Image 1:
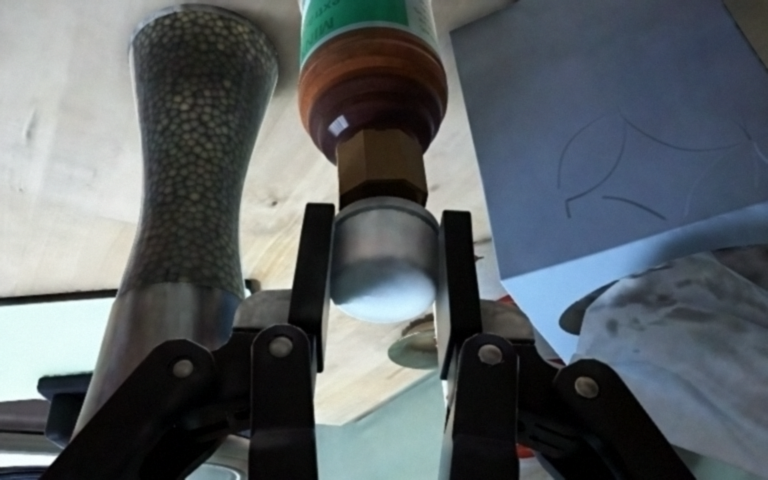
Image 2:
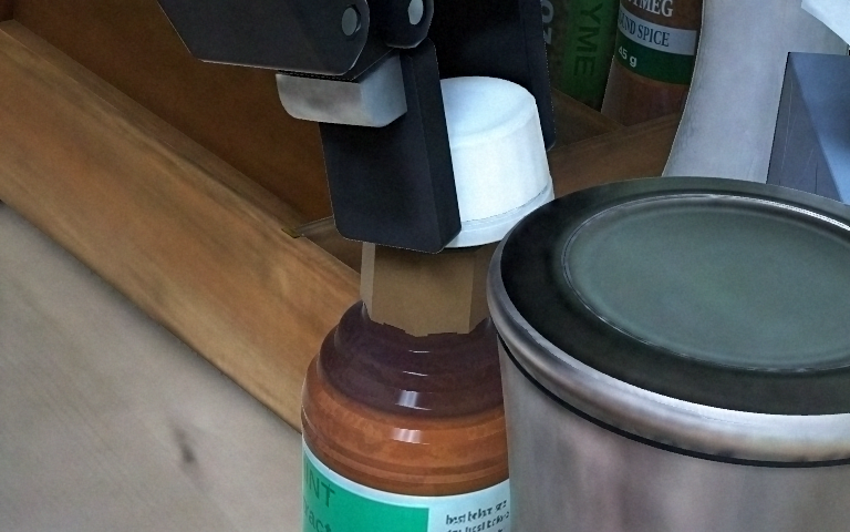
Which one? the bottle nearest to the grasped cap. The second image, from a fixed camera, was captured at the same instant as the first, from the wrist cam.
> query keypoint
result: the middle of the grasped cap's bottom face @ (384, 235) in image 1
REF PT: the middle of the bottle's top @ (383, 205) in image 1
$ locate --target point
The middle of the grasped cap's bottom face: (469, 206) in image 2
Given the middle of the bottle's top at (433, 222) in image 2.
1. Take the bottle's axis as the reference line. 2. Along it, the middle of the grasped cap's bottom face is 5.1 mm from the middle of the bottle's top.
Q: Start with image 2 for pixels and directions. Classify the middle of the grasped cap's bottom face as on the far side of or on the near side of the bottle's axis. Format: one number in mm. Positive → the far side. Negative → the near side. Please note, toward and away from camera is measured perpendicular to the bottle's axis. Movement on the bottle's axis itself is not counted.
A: -2.8
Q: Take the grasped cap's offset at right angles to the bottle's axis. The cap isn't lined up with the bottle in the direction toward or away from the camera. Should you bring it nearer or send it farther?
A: Farther
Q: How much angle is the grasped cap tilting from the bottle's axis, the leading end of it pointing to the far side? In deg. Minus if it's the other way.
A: 1
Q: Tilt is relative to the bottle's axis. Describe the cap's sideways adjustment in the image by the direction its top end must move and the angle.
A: Right, 11°
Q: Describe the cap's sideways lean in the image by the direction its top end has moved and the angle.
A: Left, 11°
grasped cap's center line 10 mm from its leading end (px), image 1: (384, 264)
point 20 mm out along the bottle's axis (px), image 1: (389, 272)
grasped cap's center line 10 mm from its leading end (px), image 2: (462, 155)
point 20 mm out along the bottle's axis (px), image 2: (440, 120)
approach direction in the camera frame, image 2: [-0.06, 0.88, 0.47]
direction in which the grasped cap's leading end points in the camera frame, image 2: [0.13, 0.87, 0.47]
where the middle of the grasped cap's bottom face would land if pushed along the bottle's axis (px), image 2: (467, 232)
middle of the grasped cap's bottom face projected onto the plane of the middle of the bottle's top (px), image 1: (383, 219)
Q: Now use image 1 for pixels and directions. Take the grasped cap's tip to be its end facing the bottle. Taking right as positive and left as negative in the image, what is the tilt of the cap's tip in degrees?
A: 5°
